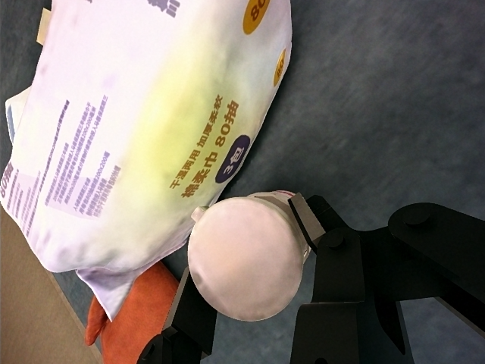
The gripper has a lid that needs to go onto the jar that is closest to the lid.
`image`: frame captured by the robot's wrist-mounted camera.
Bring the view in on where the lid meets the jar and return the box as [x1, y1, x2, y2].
[170, 150, 360, 340]
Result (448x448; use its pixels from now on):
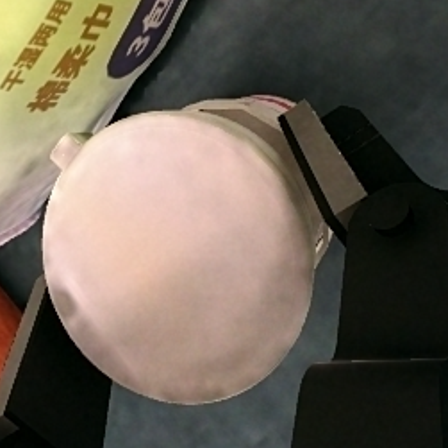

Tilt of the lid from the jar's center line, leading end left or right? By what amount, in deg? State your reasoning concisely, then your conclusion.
Leading end at x=185, y=236
10 mm back along its center line: x=170, y=250
If it were straight, that would be at x=165, y=254
The difference has a component of 5.2 px right
At about 4.85 px/mm, that's 5.2 / 4.85 = 1.1 mm
Its tail end leans asin(1.1 / 10) = 6° that way, so its leading end points left
Answer: left, 6 degrees

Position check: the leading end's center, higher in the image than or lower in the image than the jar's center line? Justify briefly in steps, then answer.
Leading end at x=185, y=236, jar at x=220, y=206
Gap along the axis ≈ 18.4 mm
Pushed straight on, it lands at x=214, y=210
Its miss has a component of 5.0 px down in the image
Scale that way ≈ 4.07 px/mm
Offset = 5.0 / 4.07 = 1.2 mm
Answer: lower

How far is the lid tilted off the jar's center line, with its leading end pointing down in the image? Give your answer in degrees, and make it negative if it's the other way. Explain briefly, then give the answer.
Leading end at x=185, y=236
10 mm back along its center line: x=170, y=250
If it were straight, that would be at x=165, y=254
The difference has a component of 5.6 px up in the image
At about 5.16 px/mm, that's 5.6 / 5.16 = 1.1 mm
Its tail end leans asin(1.1 / 10) = 6° that way, so its leading end points down in the image
Answer: 6

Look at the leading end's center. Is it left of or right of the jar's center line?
left

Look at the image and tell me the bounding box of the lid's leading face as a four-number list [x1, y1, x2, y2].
[73, 110, 316, 368]

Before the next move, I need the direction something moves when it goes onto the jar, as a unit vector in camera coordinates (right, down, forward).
[0.41, -0.05, 0.91]

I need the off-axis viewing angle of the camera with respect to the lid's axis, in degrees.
22 degrees

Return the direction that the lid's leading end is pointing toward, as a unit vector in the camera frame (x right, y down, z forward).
[0.31, 0.06, 0.95]
